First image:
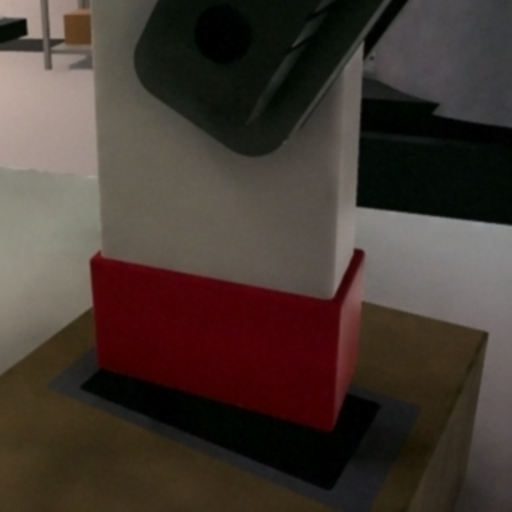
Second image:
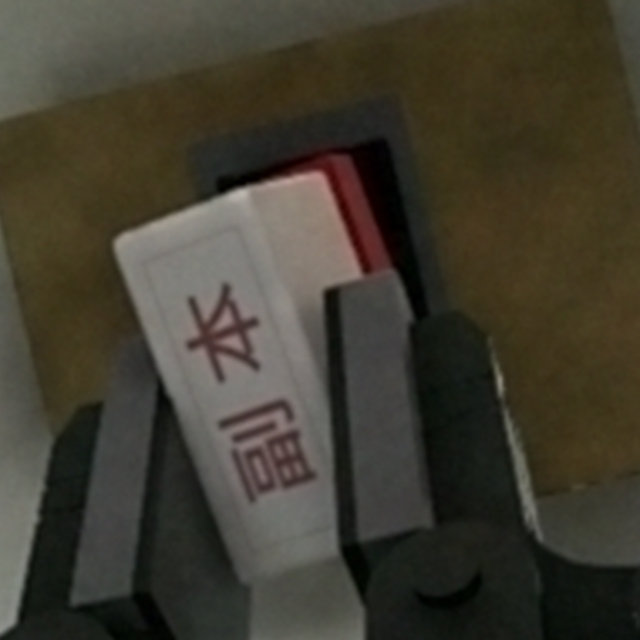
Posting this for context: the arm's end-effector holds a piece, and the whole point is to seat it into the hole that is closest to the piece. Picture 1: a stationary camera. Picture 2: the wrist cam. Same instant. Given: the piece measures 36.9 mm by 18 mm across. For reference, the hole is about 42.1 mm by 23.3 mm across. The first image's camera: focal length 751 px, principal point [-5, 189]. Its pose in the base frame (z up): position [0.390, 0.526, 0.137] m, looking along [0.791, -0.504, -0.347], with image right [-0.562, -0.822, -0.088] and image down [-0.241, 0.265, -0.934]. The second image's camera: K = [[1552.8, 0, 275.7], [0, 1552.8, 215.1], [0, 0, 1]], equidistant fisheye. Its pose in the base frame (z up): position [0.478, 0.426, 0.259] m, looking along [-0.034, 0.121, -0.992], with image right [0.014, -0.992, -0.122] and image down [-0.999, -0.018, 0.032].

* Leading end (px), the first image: [222, 366]
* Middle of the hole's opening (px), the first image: [223, 396]
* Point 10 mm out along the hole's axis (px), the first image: [224, 343]
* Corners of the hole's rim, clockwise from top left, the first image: [77, 388], [147, 328], [382, 404], [330, 492]
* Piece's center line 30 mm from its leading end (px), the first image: [222, 197]
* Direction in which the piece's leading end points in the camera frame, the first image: [0.11, 0.92, 0.37]
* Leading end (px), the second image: [334, 315]
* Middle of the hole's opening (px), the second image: [337, 313]
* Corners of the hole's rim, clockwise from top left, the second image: [213, 177], [386, 134], [461, 449], [289, 487]
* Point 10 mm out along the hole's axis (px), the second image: [331, 321]
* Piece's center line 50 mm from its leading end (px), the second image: [270, 370]
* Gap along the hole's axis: 5.5 mm
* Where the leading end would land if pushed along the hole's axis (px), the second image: [338, 311]
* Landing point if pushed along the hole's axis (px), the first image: [222, 395]
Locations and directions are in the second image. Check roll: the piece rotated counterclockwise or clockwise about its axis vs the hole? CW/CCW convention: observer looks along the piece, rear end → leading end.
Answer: Counterclockwise
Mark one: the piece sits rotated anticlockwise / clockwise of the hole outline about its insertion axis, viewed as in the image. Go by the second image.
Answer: anticlockwise
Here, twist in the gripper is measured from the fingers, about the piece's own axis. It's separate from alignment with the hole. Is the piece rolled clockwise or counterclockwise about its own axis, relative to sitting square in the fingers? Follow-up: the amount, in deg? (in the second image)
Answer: Counterclockwise, 5°
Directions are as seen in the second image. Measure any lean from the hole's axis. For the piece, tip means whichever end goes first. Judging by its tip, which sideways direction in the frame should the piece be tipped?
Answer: Left
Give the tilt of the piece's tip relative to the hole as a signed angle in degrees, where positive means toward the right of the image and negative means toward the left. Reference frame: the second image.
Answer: +2°
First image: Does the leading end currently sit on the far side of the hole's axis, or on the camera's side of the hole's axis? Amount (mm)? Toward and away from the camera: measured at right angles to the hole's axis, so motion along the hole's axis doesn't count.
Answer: Far side, 0.2 mm
